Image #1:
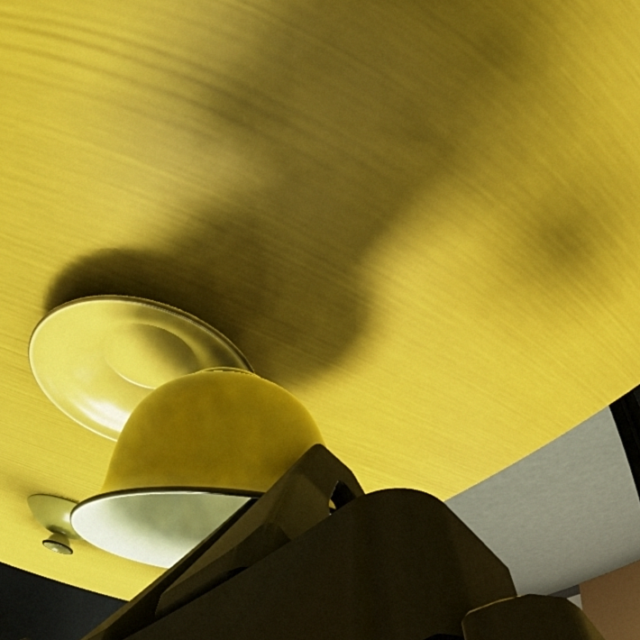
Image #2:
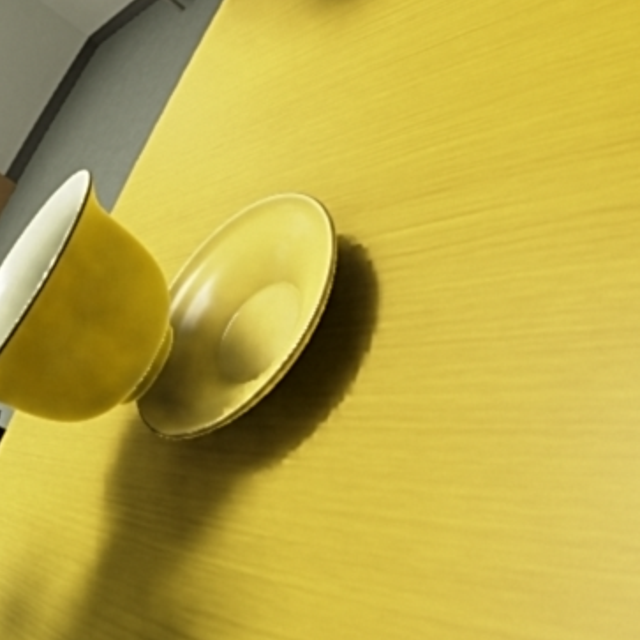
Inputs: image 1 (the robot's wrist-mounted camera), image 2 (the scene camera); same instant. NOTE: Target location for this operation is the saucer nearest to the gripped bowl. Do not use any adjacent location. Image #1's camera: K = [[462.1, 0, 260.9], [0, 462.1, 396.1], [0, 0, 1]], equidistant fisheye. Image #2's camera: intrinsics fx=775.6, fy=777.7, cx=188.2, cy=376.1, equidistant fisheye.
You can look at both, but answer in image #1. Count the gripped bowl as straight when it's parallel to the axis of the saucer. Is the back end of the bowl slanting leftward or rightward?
It slants rightward.
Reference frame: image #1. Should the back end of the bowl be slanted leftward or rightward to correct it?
It should be slanted leftward.
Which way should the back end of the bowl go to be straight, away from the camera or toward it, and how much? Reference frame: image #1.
Toward the camera, 2 degrees.
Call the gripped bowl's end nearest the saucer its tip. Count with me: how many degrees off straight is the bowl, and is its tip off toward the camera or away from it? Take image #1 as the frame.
2 degrees, toward the camera.
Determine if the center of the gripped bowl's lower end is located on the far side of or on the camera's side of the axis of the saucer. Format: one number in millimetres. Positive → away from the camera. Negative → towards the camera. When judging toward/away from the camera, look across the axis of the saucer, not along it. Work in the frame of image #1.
-17.2
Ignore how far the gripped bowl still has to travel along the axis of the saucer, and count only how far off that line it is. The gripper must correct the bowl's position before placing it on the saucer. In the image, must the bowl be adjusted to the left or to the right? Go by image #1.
To the left
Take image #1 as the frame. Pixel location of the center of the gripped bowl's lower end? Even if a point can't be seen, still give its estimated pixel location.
(226, 394)
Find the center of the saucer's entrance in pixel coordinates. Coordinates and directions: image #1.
(139, 390)
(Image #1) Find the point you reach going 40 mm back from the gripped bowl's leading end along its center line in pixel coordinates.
(220, 497)
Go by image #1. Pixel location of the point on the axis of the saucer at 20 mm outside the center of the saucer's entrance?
(126, 432)
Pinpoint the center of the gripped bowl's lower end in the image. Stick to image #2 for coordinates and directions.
(145, 364)
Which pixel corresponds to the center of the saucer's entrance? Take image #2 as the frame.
(224, 307)
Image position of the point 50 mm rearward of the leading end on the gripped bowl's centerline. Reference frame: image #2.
(26, 293)
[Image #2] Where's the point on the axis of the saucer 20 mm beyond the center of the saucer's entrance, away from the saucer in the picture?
(180, 276)
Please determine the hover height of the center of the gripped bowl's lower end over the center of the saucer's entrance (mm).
4.1 mm
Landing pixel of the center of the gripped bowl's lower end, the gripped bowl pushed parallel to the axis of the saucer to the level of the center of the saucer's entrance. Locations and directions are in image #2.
(153, 369)
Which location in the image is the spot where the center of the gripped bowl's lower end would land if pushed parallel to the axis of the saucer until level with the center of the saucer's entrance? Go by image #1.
(227, 385)
